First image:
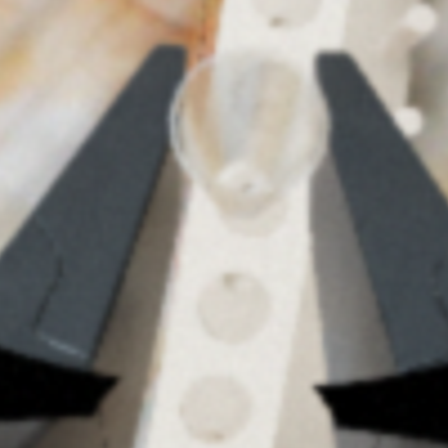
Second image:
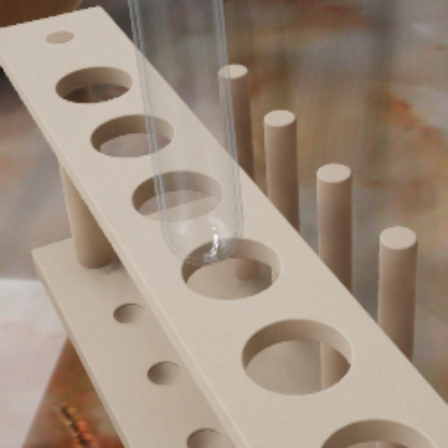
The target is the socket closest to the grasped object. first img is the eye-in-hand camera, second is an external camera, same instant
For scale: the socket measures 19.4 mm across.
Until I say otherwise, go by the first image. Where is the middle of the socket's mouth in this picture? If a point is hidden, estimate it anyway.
x=254, y=204
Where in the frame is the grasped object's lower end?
x=241, y=190
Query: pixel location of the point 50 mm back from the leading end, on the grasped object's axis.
x=242, y=181
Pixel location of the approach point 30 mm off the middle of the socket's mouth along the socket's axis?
x=254, y=207
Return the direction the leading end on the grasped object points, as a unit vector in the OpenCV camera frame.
[0.05, 0.22, 0.97]
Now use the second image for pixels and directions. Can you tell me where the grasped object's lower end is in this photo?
x=206, y=258
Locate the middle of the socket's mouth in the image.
x=231, y=267
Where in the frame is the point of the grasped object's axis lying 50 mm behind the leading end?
x=177, y=20
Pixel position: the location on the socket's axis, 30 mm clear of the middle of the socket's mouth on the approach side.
x=221, y=136
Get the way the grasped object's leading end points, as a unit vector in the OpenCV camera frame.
[0.05, 0.85, 0.53]
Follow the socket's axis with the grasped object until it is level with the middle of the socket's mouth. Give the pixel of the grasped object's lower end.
x=207, y=264
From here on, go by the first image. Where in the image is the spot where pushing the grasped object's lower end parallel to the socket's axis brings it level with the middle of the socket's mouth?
x=241, y=190
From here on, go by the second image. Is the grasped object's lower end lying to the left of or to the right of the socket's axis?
Left
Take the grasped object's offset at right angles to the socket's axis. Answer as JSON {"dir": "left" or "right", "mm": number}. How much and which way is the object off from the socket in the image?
{"dir": "left", "mm": 4.8}
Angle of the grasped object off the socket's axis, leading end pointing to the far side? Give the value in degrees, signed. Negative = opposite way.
-3.1
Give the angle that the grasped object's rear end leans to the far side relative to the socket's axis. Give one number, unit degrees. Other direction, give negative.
3.1
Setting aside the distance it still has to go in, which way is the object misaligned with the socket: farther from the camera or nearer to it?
Farther
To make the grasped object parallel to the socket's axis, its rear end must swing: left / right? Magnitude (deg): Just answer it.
Right, 1.1 degrees
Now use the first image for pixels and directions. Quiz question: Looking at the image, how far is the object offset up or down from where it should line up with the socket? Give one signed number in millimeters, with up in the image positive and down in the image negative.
+3.8 mm
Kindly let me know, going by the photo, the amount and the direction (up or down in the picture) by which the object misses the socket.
Up, 3.8 mm
